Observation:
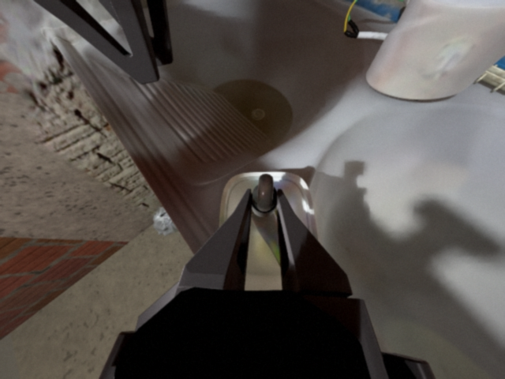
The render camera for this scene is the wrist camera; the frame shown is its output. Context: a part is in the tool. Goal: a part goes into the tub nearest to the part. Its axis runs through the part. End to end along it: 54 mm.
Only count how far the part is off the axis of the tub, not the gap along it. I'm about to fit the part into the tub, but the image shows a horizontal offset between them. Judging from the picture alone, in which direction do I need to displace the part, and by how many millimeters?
Right, 2.8 mm.

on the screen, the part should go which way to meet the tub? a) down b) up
a

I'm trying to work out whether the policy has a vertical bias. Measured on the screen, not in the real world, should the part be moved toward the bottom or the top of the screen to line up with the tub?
Bottom
